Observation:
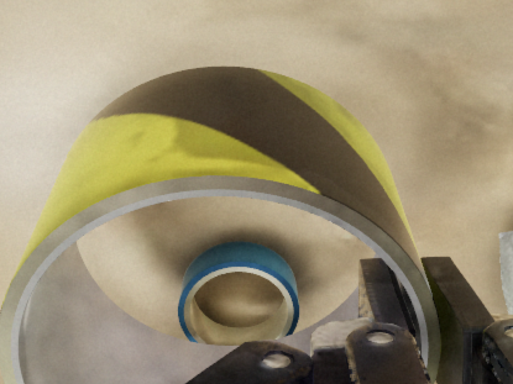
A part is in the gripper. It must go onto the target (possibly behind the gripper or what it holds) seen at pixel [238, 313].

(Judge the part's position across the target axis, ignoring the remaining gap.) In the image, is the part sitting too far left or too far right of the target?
Left
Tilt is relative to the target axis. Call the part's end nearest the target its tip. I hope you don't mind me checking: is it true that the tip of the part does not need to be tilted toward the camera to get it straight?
Yes
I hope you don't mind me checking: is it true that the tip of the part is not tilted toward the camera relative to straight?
No
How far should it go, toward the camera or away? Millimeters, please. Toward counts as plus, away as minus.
-31.2 mm
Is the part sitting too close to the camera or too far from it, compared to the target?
Too close
